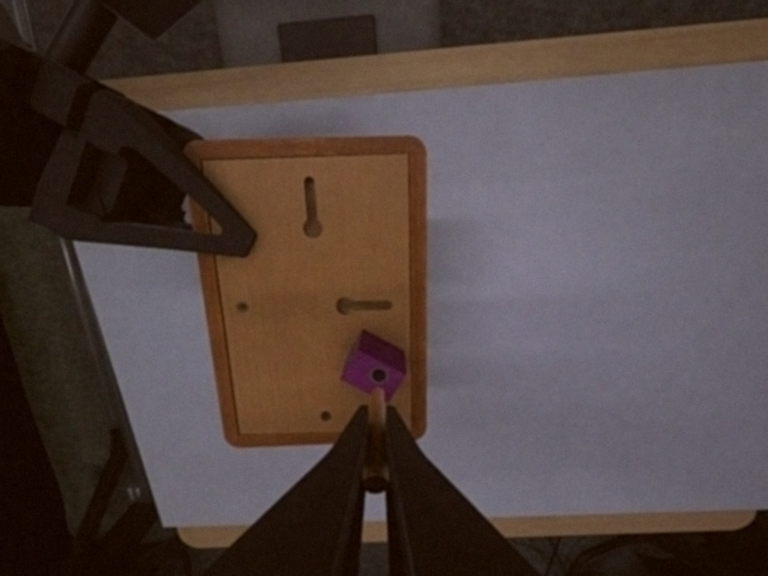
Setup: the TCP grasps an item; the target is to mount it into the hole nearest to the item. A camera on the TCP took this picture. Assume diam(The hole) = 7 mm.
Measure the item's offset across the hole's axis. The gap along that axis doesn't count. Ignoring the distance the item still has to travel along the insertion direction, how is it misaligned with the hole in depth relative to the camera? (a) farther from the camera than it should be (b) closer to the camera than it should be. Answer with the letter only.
b
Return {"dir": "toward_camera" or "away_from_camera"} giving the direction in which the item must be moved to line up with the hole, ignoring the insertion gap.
{"dir": "away_from_camera"}
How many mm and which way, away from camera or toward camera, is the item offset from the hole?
2 mm toward the camera.
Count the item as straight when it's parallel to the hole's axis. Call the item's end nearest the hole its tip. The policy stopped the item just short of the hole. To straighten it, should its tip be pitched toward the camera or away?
Its tip should be pitched away from the camera.
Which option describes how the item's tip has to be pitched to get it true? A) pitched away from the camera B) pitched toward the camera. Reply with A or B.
A
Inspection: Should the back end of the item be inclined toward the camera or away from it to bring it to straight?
The back end should be inclined 5° toward the camera.
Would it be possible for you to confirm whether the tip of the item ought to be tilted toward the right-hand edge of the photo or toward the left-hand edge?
It ought to be tilted toward the right-hand edge.
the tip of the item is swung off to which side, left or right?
left
